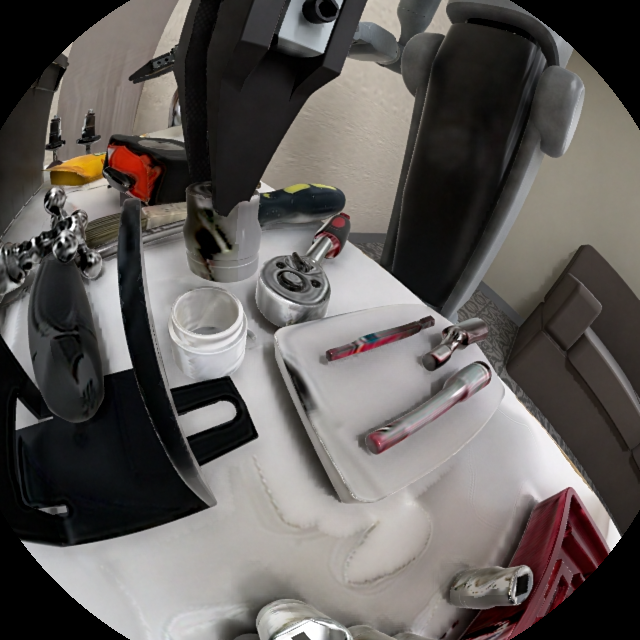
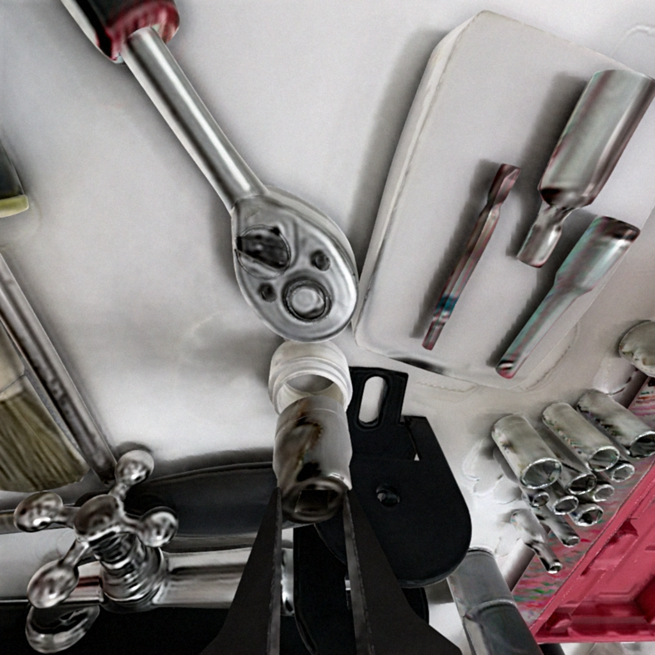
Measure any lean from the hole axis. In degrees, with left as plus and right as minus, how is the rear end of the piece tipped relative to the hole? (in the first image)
+4°
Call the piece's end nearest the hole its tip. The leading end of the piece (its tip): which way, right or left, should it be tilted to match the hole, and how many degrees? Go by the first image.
Left, 4°
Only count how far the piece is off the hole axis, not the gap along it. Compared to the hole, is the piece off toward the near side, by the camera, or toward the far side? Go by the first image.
Toward the far side, 2.7 mm.
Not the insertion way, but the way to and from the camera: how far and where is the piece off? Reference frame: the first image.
2.7 mm too far from the camera
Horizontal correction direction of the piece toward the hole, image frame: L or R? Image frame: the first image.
L
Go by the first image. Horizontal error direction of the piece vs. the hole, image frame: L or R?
R
